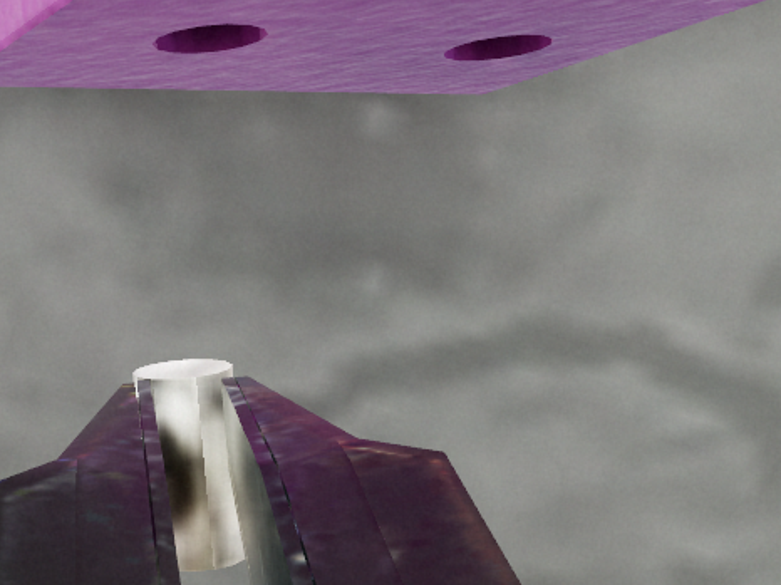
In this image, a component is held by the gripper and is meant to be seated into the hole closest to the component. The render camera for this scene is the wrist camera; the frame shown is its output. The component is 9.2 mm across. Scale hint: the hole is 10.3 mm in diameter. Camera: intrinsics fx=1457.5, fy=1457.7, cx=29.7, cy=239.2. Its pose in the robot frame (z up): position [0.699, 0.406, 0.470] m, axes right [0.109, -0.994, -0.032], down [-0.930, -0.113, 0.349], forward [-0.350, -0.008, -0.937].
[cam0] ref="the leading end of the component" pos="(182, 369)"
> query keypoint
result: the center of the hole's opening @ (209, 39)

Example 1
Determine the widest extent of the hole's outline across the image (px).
115 px
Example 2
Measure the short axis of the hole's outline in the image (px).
27 px
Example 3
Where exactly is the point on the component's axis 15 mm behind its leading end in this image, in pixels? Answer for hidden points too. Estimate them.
(197, 527)
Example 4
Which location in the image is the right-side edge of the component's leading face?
(232, 365)
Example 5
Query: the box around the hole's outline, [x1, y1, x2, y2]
[152, 24, 267, 53]
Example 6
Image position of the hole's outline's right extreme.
(268, 33)
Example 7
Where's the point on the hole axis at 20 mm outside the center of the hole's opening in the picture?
(228, 261)
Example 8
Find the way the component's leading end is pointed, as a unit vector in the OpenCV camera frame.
[-0.10, -0.99, -0.09]
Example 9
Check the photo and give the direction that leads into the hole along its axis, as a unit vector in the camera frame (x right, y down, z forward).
[-0.07, -0.99, 0.11]
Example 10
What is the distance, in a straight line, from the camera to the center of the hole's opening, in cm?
13.3 cm
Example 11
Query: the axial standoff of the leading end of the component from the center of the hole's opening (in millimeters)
29.1 mm
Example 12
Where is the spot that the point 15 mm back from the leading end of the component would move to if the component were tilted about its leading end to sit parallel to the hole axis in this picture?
(195, 534)
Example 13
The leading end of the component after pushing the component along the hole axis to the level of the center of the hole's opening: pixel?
(157, 60)
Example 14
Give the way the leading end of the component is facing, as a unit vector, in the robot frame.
[0.94, 0.21, -0.26]
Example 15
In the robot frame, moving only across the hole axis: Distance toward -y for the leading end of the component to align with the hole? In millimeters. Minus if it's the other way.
3.9
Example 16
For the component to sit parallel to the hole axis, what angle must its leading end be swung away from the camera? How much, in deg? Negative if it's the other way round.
11
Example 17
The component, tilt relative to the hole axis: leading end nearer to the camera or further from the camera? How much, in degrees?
nearer, 11 deg
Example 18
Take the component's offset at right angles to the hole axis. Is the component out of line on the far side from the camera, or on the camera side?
On the far side from the camera, 6.4 mm.
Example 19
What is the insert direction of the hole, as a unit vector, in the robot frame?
[0.88, 0.18, -0.45]
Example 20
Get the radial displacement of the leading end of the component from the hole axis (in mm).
8.1 mm
